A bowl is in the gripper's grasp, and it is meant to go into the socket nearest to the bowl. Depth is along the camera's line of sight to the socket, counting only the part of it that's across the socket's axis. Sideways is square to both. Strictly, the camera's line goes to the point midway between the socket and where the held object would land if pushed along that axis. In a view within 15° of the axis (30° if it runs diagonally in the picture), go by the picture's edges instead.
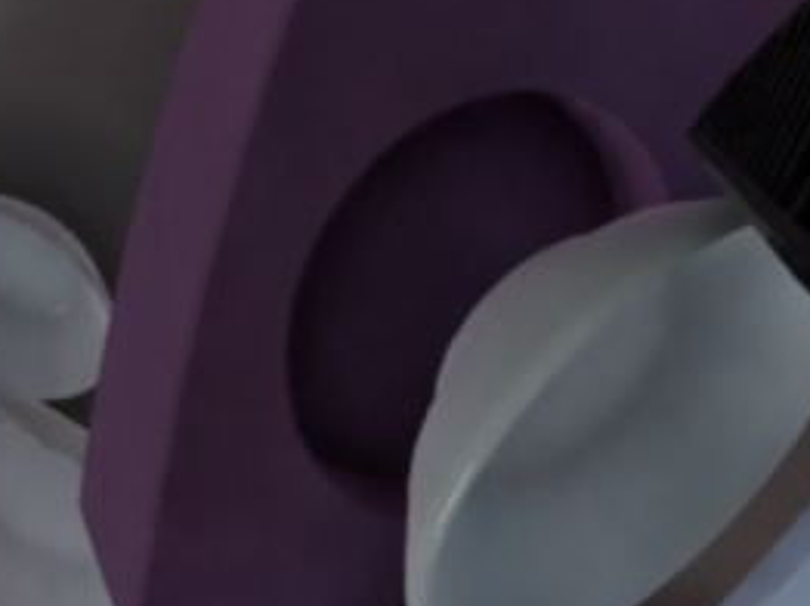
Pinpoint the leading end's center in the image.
(548, 349)

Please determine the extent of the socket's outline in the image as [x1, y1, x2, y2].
[286, 90, 676, 526]

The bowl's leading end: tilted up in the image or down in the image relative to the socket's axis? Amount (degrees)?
9 degrees up

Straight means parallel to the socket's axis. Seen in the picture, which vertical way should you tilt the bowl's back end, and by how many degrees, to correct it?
Up, 9°

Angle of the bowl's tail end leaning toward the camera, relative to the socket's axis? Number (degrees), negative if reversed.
-12

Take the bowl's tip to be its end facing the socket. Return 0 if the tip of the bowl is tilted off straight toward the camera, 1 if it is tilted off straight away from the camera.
0

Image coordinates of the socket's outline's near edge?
(331, 210)

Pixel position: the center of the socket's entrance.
(507, 325)

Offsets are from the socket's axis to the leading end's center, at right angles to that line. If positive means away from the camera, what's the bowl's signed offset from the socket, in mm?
+3.0 mm

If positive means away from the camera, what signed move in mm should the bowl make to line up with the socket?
-3.0 mm

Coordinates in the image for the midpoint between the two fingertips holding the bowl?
(632, 402)

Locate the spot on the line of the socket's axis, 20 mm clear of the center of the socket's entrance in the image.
(602, 386)

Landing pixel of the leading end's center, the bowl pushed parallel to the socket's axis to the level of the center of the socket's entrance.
(522, 332)
